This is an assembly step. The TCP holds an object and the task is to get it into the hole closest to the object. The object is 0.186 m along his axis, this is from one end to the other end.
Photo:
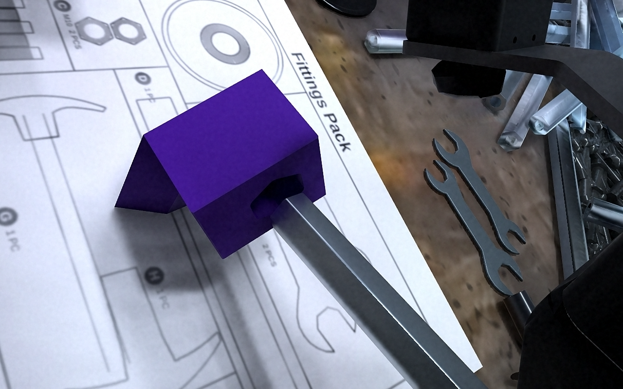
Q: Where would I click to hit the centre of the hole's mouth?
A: (278, 196)

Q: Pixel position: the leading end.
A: (287, 209)

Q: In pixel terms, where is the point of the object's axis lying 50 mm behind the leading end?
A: (376, 307)

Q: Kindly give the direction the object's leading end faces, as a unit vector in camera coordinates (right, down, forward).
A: [-0.62, -0.65, 0.44]

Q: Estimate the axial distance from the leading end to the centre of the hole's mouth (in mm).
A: 3.5 mm

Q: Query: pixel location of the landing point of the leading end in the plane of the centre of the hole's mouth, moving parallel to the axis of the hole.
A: (283, 203)

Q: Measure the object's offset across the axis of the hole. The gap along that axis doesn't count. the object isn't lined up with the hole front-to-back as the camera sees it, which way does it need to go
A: forward, toward the camera

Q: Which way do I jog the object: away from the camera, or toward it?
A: toward

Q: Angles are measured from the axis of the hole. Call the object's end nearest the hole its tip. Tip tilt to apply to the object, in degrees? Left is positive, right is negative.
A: -5.3°

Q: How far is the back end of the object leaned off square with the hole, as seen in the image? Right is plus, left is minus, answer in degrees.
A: 5.3°
